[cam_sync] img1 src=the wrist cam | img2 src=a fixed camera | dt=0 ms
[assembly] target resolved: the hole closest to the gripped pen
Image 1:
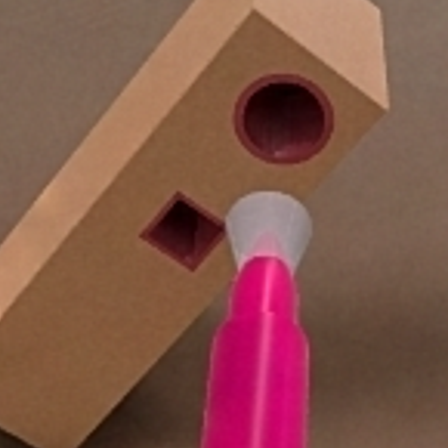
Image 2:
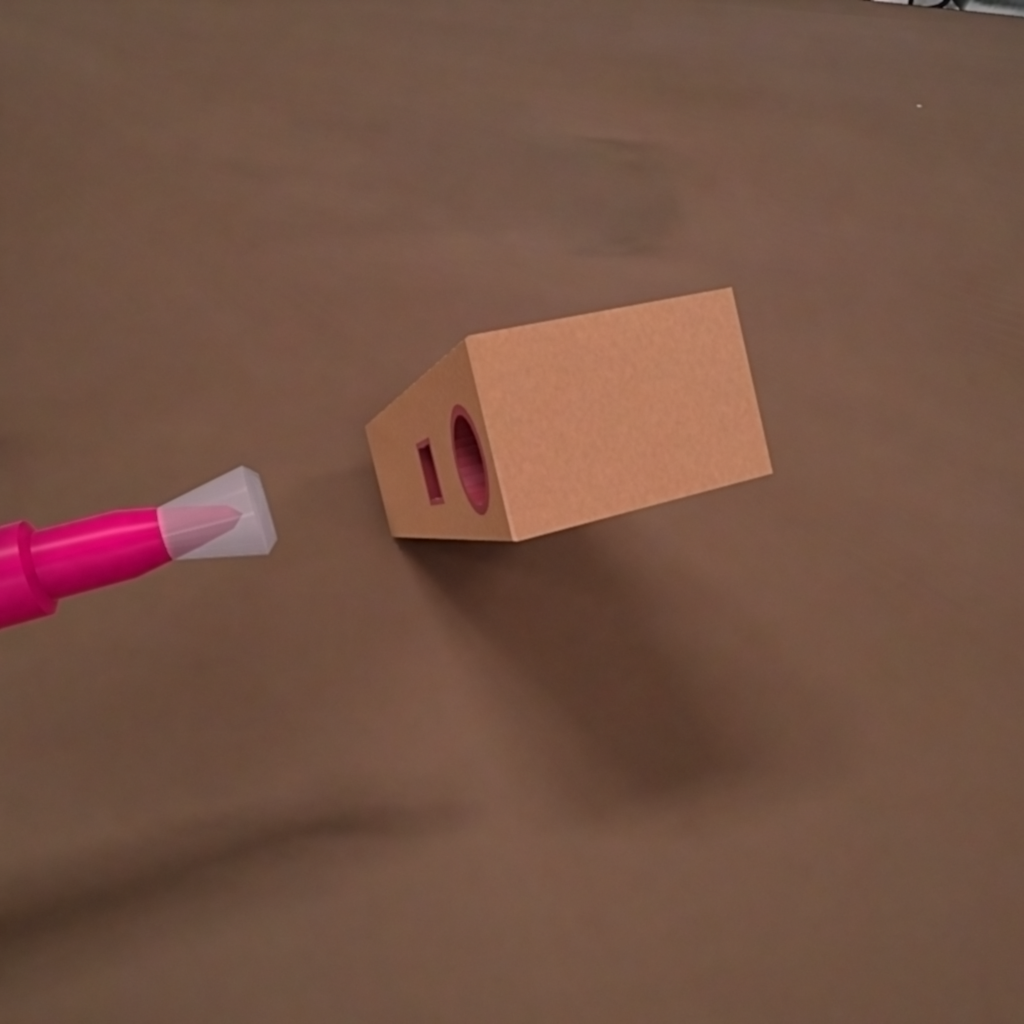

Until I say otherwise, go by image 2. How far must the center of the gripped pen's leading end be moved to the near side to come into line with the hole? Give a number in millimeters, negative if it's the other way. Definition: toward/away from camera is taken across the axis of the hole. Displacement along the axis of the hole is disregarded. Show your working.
Image 2: leading end at [267, 506], hole at [469, 460]
Image 1: leading end at [269, 221], hole at [283, 120]
Let g be the gap along the axis, d the offset away from image 2's camera, and s the offset downward in image 2
s ≈ 0.0 mm
In image 2 it looks 33.6 mm out along the axis: 0.96 g + 0.26 d = 33.6
In image 1 it looks -1.7 mm across the axis (right is positive): -0.6 d + 0.8 s = -1.7
Solving: g = 34.2 mm, d = 2.8 mm
Answer: 2.8
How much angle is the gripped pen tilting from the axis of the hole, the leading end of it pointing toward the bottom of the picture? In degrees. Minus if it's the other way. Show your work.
Leading end at [267, 506]
30 mm back along its center line: [73, 558]
If it were straight, that would be at [68, 552]
The difference has a component of 6.7 px toward the bottom of the picture
At about 6.54 px/mm, that's 6.7 / 6.54 = 1.0 mm
Its rear end leans asin(1.0 / 30) = 2° that way, so its leading end points toward the top of the picture
Answer: -2
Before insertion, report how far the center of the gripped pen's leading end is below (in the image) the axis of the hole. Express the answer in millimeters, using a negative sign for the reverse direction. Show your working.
Leading end at [267, 506], hole at [469, 460]
Gap along the axis ≈ 34.1 mm
Pushed straight in, it lands at [464, 461]
Its miss has a component of 0.2 px toward the bottom of the picture
Scale that way ≈ 5.78 px/mm
Offset = 0.2 / 5.78 = 0.0 mm
Answer: 0.0
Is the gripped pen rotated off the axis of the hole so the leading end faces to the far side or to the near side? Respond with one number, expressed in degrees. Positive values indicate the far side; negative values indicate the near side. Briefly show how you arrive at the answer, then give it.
Leading end at [267, 506]
30 mm back along its center line: [73, 558]
If it were straight, that would be at [68, 552]
The difference has a component of 2.3 px to the far side
At about 1.29 px/mm, that's 2.3 / 1.29 = 1.8 mm
Its rear end leans asin(1.8 / 30) = 3° that way, so its leading end points to the near side
Answer: -3
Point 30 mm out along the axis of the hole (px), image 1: [280, 198]
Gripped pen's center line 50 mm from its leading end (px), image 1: [256, 414]
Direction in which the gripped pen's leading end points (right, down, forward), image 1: [0.00, -0.66, 0.75]
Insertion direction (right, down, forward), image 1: [-0.01, -0.61, 0.79]
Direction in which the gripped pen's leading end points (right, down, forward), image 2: [0.93, -0.27, 0.24]
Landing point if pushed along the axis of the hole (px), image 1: [274, 130]
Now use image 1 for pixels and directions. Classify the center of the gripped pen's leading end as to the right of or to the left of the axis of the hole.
Left
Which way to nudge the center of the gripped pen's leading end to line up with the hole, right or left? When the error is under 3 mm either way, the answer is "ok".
ok
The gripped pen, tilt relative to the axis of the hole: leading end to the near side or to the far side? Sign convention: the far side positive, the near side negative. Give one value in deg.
-4
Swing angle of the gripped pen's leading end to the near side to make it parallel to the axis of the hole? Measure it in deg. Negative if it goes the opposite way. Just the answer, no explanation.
-4
